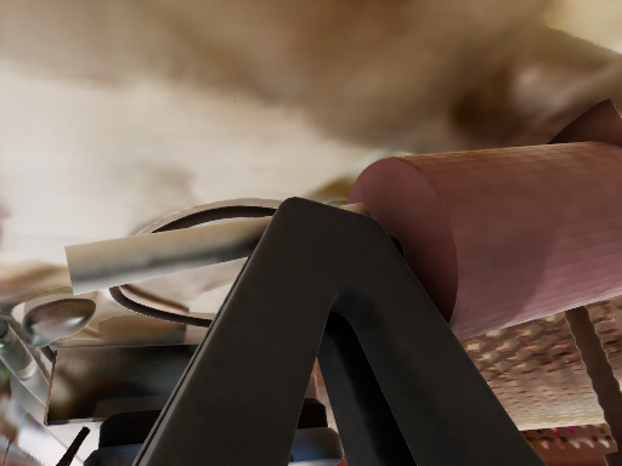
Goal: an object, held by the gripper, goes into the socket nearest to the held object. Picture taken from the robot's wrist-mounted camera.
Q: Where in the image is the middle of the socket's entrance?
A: (391,254)

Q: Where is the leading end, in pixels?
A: (362,216)

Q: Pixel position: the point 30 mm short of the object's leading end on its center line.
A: (155,254)

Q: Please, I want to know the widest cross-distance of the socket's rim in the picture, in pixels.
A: 41 px

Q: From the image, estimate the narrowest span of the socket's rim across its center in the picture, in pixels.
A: 23 px

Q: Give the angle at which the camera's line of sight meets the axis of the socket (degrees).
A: 56°

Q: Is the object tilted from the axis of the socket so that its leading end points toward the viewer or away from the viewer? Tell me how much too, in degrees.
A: 0°

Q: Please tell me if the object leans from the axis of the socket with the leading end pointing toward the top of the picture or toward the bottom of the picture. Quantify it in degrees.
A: Up, 2°

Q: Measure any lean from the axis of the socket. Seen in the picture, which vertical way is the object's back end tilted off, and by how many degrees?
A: Down, 2°

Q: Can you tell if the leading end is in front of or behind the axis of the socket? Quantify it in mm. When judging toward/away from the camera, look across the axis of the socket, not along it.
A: Behind, 3 mm

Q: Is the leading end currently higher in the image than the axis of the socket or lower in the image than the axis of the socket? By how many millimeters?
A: Higher, 6 mm

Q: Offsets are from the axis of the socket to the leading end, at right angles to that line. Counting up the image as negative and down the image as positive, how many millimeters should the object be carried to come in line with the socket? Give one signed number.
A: +6 mm
